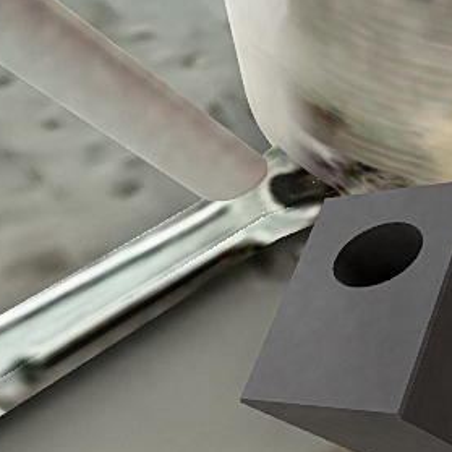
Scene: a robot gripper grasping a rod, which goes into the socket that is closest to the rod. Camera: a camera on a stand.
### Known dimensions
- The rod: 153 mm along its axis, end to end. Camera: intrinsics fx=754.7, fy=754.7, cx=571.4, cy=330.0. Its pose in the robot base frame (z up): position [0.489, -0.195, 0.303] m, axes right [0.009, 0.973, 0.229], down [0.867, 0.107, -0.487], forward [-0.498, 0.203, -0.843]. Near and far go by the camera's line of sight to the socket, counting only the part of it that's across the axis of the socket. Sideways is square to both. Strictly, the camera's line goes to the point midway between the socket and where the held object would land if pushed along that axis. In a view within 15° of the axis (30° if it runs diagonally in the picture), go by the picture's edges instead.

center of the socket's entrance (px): [376, 254]
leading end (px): [238, 182]
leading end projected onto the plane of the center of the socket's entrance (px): [358, 266]
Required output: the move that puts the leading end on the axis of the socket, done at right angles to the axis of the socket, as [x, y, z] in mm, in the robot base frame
[-0.9, 2.5, 2.3]
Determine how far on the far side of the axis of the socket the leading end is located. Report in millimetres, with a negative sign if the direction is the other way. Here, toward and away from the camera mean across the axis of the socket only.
1.9
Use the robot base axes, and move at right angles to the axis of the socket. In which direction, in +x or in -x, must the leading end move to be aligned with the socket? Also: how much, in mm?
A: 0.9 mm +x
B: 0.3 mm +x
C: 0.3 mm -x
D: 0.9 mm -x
D
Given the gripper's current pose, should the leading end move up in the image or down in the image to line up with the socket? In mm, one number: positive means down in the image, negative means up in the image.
-2.9
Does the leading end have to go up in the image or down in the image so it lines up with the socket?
up
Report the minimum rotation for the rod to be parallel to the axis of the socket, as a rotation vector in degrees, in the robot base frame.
[0, 1, 0]
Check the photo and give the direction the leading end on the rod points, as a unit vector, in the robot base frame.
[0.01, 0.68, -0.73]
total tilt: 1°
